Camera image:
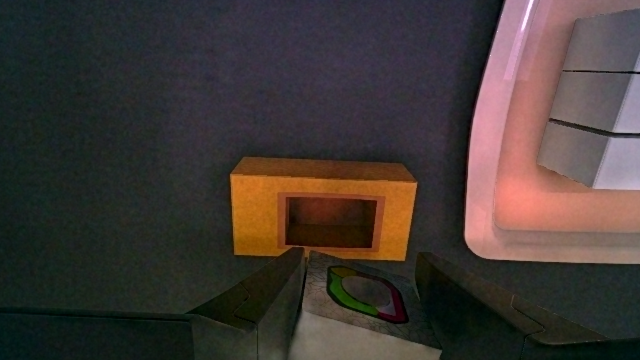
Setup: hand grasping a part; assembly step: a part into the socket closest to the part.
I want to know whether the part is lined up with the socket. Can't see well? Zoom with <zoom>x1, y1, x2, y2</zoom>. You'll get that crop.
<zoom>240, 130, 470, 360</zoom>
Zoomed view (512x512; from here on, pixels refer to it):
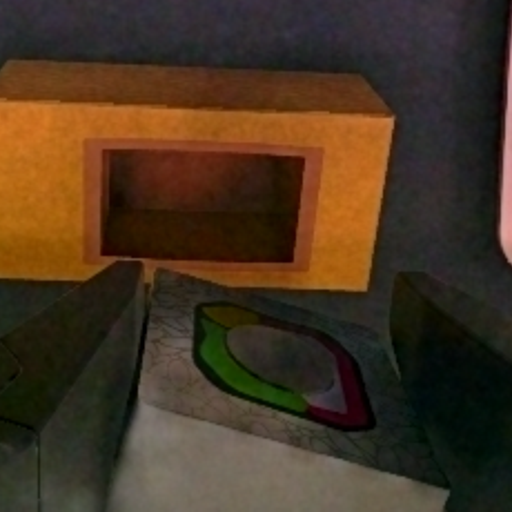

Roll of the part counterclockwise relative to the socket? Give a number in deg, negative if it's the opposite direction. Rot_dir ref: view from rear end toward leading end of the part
-14

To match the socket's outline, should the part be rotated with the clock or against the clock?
against

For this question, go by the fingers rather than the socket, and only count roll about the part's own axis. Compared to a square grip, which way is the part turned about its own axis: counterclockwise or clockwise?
clockwise

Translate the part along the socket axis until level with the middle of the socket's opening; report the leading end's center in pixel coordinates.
x=230, y=248

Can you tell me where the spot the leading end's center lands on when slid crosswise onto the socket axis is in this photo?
x=208, y=304

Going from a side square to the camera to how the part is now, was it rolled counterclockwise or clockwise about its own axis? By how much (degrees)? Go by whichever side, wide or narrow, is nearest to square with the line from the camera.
clockwise, 24°

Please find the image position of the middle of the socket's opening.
x=200, y=207

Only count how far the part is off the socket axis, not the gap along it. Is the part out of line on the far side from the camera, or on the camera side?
On the far side from the camera, 10.5 mm.

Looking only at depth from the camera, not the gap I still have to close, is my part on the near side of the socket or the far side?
It's on the far side.

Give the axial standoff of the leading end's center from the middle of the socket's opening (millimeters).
33.6 mm

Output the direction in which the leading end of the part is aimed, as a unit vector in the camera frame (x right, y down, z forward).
[0.03, -0.19, 0.98]

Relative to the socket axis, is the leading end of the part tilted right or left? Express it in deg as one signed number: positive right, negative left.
1

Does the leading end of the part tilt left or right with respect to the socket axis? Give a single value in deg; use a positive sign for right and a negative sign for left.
1

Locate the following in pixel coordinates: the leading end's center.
x=246, y=354

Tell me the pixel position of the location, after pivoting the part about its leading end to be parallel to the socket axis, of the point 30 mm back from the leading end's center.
x=270, y=510

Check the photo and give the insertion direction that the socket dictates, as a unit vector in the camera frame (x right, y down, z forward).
[-0.01, -0.34, 0.94]

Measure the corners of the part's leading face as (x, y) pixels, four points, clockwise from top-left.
x=156, y=265, x=375, y=329, x=333, y=439, x=121, y=378

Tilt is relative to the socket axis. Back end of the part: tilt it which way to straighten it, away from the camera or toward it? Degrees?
Away from the camera, 9°

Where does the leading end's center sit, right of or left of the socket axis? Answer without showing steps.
right

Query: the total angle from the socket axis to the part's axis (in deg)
9°
